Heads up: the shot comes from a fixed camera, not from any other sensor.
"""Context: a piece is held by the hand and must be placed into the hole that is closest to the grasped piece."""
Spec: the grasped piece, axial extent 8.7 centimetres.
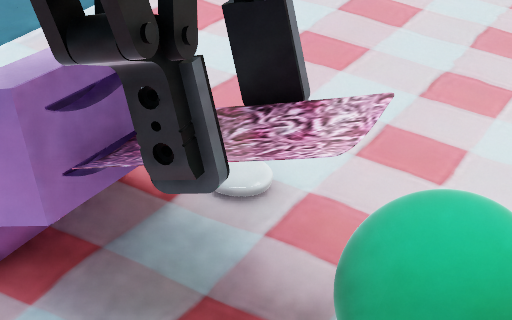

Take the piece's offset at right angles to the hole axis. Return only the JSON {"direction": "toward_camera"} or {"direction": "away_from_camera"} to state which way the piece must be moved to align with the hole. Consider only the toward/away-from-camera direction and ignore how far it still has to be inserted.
{"direction": "away_from_camera"}

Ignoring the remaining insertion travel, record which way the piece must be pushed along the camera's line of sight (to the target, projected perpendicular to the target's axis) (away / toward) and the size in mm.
Away, 1 mm

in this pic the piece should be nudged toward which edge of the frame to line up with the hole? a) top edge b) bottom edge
b

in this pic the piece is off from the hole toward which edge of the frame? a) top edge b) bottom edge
a

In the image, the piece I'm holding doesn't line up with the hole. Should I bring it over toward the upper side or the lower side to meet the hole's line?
lower
